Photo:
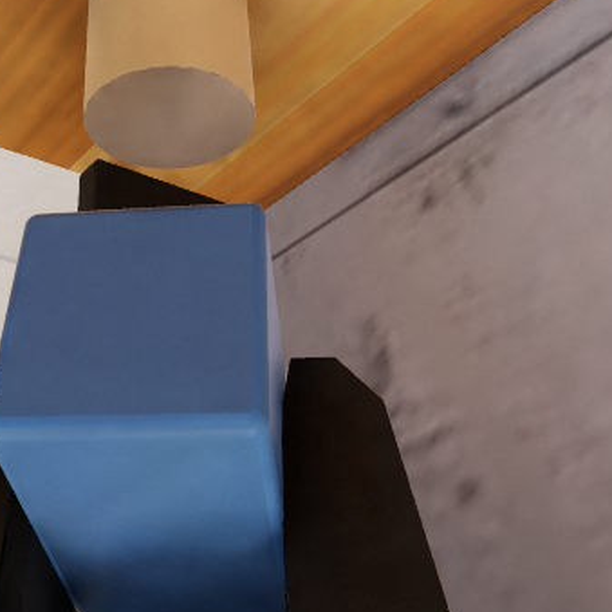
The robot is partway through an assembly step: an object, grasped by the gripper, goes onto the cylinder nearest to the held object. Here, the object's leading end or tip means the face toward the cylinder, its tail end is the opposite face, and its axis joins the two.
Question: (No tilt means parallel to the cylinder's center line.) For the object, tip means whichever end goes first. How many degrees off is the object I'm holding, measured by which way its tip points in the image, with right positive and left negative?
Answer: 4°
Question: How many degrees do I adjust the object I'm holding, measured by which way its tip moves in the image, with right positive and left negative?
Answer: -4°
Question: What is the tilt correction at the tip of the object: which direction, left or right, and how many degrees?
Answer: Left, 4°
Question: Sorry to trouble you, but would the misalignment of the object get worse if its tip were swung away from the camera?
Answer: Yes
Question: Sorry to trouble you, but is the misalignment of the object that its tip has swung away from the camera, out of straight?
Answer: Yes
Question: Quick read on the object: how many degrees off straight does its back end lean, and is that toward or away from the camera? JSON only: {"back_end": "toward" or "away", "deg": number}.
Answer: {"back_end": "toward", "deg": 11}
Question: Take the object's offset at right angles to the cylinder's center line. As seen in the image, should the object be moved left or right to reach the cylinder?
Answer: Left
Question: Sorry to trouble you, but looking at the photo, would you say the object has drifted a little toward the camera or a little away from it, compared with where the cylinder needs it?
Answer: toward
